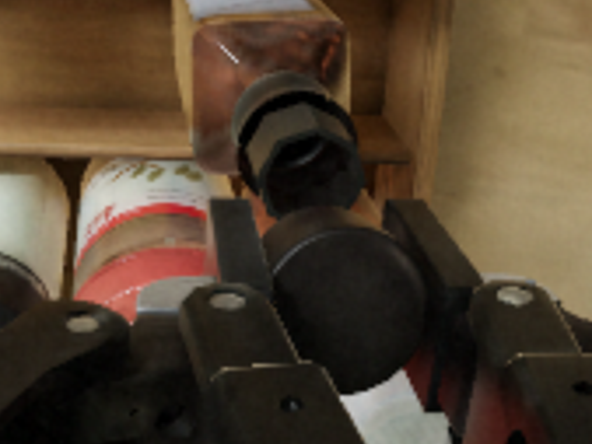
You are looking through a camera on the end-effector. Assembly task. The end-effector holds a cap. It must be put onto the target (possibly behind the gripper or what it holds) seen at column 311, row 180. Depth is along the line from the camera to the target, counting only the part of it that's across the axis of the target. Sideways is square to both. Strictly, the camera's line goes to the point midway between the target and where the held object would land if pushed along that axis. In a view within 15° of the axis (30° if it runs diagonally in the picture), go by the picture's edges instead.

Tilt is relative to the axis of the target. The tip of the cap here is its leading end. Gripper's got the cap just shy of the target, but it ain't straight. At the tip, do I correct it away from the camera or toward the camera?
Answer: Toward

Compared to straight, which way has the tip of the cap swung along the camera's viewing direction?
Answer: Away from the camera

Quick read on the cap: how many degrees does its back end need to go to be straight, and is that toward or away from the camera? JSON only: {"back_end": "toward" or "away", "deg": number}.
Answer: {"back_end": "away", "deg": 11.6}

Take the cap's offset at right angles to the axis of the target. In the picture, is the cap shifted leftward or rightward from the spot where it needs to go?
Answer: It's shifted leftward.

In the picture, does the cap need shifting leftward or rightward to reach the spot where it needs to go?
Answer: It needs shifting rightward.

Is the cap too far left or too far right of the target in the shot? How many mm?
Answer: Left, 5.9 mm

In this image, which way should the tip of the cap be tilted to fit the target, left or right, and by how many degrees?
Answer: Right, 5.2 degrees

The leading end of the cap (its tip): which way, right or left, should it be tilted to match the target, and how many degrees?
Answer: Right, 5.2°

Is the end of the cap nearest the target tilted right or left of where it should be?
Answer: left

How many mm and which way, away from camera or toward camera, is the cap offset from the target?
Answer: 5.8 mm away from the camera.

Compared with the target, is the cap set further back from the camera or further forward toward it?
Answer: Further back
